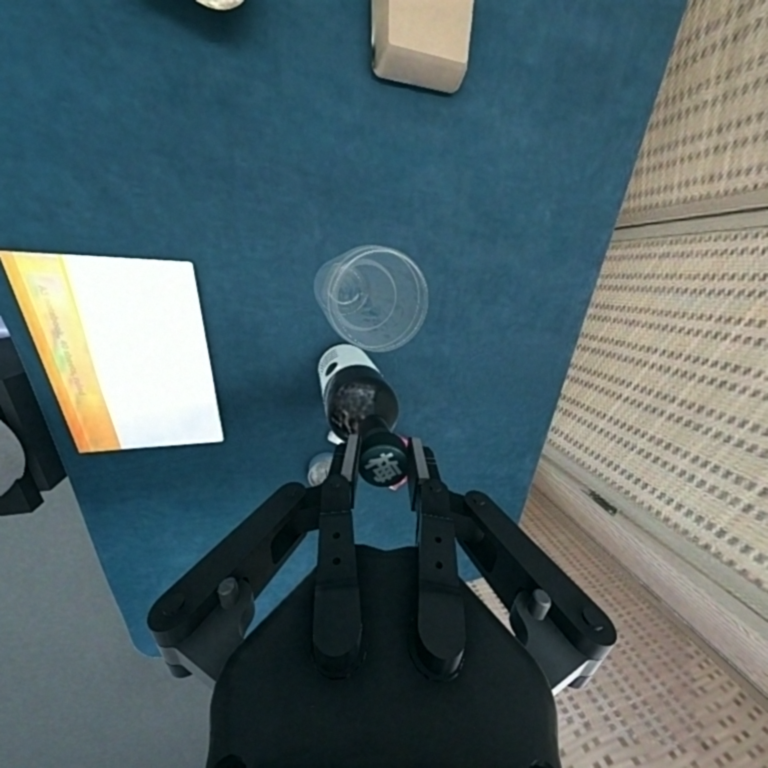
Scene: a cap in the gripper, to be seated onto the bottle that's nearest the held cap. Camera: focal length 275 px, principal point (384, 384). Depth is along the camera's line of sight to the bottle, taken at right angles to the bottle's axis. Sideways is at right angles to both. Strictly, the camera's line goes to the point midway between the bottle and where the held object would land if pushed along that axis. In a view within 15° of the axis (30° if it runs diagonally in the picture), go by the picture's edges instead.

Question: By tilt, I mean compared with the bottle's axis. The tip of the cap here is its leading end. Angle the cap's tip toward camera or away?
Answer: toward
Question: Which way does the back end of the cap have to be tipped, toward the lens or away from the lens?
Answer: Away from the lens
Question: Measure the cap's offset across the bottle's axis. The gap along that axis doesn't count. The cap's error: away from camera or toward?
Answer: Toward the camera.
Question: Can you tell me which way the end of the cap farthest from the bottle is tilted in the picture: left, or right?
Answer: Left
